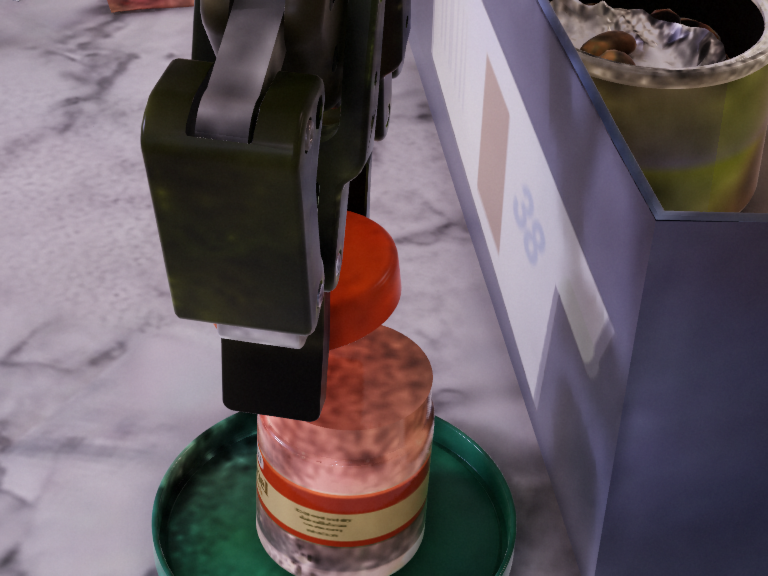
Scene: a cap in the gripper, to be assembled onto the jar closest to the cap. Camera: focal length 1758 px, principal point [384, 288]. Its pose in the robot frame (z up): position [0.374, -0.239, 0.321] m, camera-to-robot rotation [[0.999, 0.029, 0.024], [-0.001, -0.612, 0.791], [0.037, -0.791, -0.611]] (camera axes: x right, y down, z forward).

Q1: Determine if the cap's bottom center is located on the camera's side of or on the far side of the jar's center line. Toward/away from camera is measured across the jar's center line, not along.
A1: camera's side
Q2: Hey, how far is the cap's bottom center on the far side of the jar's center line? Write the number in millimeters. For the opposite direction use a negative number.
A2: -5
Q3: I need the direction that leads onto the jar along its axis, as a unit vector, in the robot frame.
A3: [0.00, 0.00, -1.00]
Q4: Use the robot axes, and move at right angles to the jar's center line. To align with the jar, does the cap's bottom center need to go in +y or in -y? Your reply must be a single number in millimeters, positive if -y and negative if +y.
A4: -5
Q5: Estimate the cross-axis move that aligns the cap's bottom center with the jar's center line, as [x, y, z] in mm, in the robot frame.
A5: [10.2, 4.9, 0.0]
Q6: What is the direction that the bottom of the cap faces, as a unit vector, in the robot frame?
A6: [0.15, -0.03, -0.99]
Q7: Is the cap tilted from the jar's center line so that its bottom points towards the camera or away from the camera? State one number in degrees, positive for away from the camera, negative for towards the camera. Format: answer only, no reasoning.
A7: -2
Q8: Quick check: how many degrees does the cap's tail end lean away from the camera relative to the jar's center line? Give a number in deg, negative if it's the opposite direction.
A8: +2
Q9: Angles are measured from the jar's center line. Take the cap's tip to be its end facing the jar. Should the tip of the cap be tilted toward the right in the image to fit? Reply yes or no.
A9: no
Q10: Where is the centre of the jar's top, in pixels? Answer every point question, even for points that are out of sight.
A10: [348, 372]
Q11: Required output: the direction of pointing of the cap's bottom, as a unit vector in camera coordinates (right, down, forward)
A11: [0.11, 0.81, 0.58]
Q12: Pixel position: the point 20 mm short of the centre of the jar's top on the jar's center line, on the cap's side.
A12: [350, 305]
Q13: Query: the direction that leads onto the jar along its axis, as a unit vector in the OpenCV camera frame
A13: [-0.04, 0.79, 0.61]
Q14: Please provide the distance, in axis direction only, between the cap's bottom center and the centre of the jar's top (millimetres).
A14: 26
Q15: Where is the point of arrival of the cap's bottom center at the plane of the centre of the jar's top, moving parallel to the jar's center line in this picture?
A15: [304, 384]
